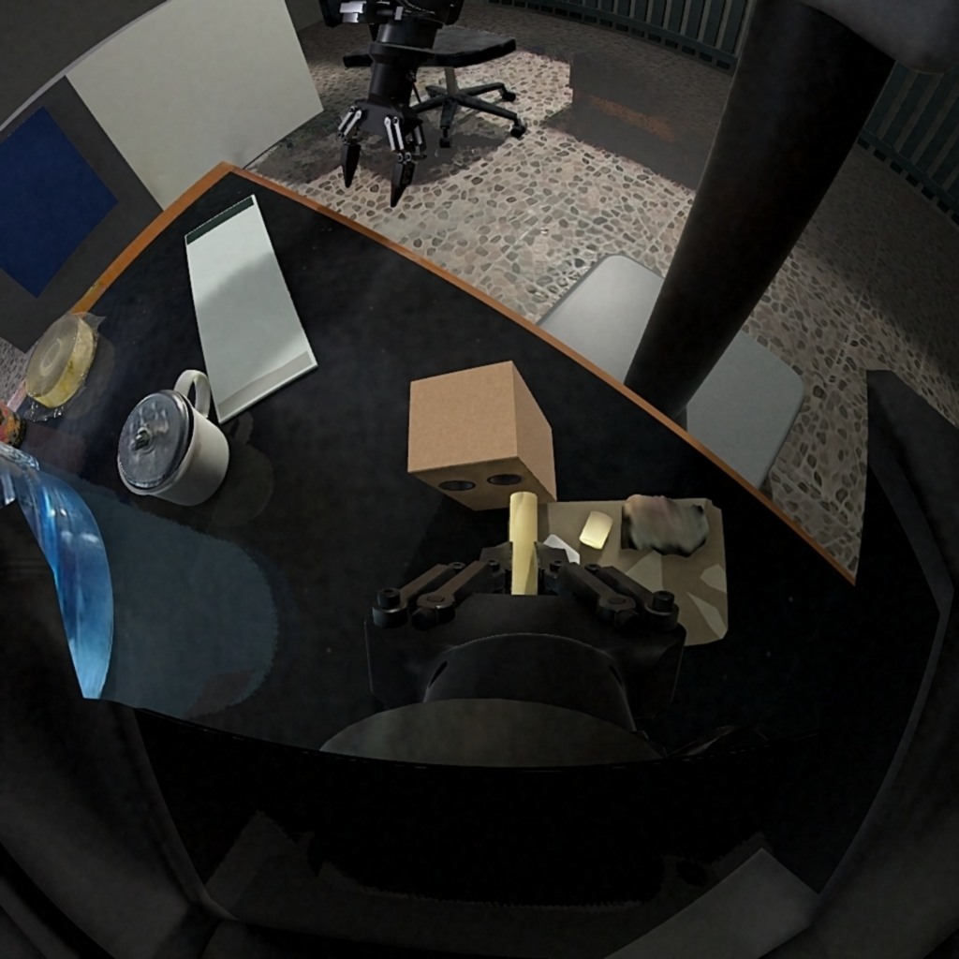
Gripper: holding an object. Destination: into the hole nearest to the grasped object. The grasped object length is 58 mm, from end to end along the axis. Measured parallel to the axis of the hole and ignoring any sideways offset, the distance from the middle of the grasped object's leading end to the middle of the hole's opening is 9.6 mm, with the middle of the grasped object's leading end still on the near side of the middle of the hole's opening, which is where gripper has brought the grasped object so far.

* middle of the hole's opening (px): (506, 479)
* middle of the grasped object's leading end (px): (523, 496)
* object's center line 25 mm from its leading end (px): (523, 542)
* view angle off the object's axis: 68°
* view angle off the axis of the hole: 73°
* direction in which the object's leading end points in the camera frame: [0.04, -0.91, 0.40]
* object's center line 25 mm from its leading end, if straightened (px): (525, 543)
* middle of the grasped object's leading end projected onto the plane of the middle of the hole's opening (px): (522, 479)

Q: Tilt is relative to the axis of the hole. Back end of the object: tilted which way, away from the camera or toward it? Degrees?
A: Toward the camera, 7°
